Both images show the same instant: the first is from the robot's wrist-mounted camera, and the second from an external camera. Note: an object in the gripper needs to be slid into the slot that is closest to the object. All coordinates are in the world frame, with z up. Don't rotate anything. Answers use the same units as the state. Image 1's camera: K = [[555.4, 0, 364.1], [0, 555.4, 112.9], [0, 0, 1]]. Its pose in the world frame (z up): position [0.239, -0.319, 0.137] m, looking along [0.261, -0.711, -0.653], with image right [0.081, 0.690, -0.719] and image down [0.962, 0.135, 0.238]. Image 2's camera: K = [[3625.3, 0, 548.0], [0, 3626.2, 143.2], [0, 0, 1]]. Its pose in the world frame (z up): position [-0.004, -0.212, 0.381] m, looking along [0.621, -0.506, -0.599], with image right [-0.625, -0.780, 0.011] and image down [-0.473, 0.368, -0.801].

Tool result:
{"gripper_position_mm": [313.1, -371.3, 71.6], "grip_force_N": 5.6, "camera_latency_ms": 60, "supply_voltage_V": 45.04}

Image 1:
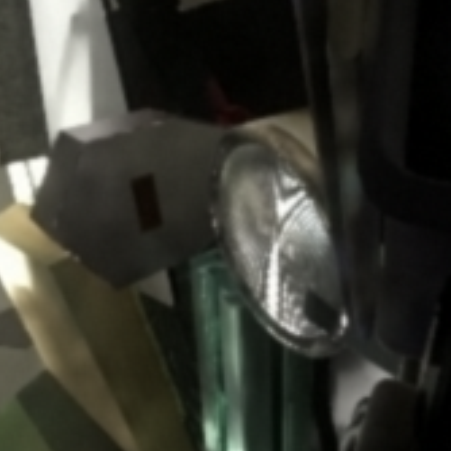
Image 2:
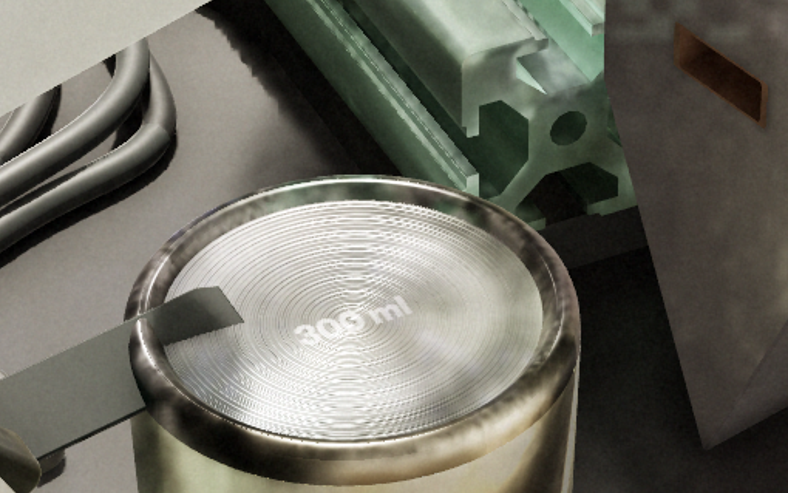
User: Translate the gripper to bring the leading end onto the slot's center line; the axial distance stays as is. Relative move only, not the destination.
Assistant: [-2.3, 0.0, 4.4]
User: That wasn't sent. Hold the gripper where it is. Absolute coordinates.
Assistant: [313.1, -371.3, 71.6]
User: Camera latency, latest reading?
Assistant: 60 ms
